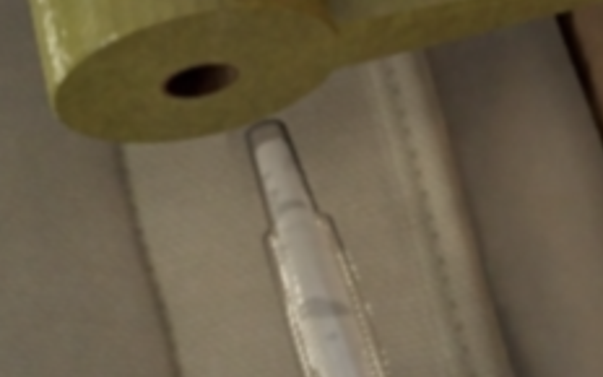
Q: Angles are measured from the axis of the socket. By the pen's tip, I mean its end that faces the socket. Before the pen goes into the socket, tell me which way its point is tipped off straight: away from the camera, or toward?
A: Away
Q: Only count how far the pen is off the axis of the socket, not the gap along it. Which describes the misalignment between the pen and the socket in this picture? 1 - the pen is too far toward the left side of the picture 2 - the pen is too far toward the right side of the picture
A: 2
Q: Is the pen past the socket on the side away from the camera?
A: Yes
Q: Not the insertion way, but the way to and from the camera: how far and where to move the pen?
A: 6.4 mm closer to the camera
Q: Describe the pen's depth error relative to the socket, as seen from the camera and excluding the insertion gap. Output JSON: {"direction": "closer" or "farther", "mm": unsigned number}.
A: {"direction": "farther", "mm": 6.4}
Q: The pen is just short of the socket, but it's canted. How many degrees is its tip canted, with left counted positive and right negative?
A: +3°
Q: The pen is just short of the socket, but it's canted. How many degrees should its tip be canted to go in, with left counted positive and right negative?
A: -3°
